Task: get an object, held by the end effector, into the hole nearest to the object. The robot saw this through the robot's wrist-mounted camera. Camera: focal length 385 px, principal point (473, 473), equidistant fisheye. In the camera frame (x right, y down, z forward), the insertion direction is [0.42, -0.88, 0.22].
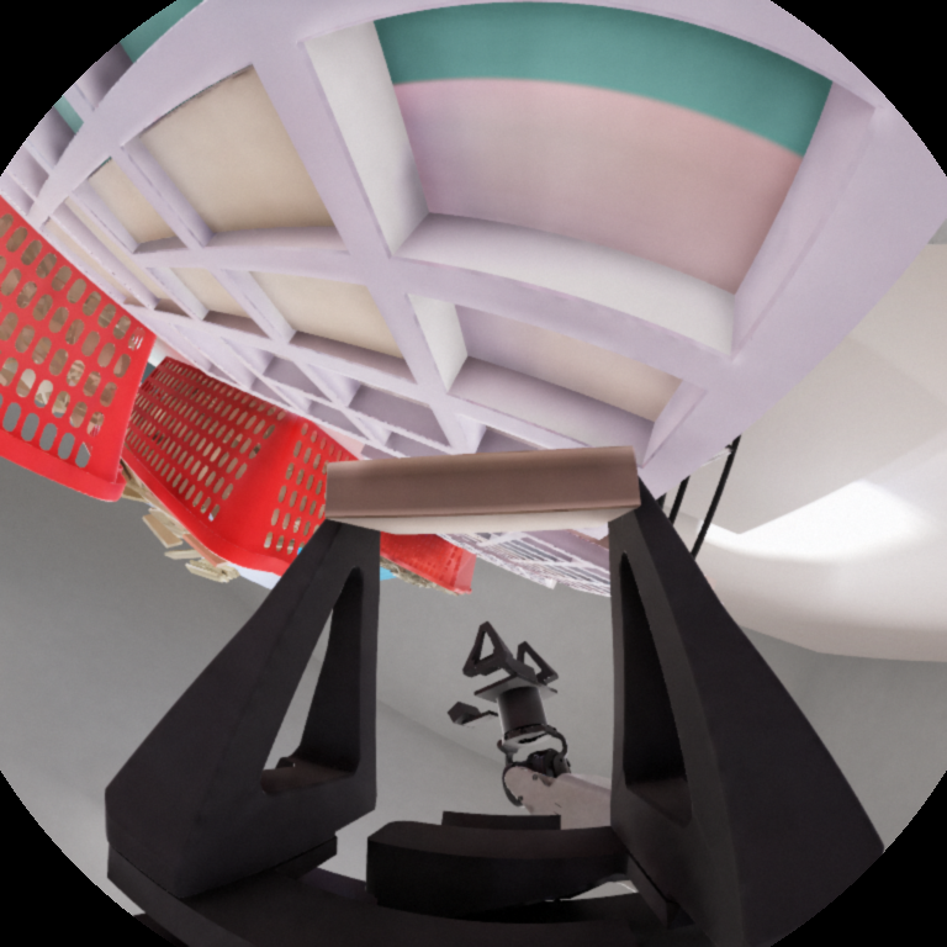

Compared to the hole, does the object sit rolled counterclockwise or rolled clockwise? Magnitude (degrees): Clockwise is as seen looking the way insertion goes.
0°

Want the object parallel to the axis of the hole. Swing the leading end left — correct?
no

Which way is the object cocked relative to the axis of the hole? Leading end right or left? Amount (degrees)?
left, 26°

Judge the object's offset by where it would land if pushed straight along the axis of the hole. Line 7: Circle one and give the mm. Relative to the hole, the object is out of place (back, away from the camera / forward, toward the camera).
Back, away from the camera, 4.3 mm

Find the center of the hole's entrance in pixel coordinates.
(544, 389)

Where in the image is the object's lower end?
(485, 477)

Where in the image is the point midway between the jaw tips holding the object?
(486, 497)

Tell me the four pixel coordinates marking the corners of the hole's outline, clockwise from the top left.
(404, 292), (707, 388), (642, 467), (446, 394)

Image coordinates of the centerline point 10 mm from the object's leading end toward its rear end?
(486, 525)

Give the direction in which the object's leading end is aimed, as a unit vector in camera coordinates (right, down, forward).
[-0.02, -0.97, 0.22]

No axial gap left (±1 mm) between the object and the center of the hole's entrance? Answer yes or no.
no

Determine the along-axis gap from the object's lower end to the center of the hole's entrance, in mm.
21.8 mm

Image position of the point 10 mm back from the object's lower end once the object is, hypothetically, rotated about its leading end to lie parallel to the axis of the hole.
(465, 521)

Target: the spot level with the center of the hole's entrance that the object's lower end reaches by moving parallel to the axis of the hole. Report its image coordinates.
(525, 390)
